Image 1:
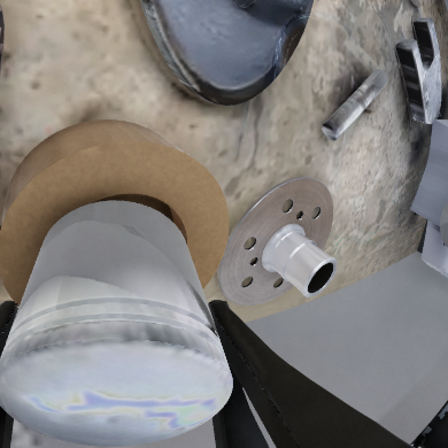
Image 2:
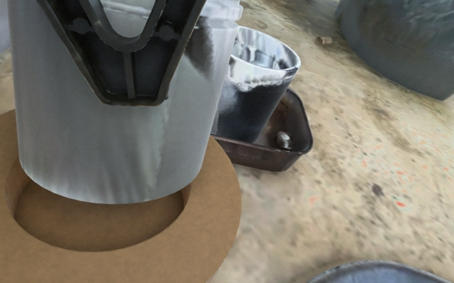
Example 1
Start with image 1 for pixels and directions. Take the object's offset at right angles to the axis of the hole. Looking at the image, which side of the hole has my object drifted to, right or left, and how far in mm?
Left, 4.0 mm
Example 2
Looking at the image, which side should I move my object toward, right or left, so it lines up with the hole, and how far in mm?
Right, 4.0 mm
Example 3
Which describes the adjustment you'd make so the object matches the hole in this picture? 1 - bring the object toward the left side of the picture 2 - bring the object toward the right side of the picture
2
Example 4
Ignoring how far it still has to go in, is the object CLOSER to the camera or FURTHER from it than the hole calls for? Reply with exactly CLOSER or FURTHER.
CLOSER
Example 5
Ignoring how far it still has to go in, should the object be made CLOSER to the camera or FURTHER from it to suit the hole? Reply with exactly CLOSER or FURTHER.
FURTHER
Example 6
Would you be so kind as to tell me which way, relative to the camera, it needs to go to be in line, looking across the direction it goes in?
Away from the camera
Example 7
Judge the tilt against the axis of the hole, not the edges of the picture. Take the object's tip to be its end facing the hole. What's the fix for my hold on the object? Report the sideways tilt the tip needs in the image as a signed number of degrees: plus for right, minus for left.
-12°
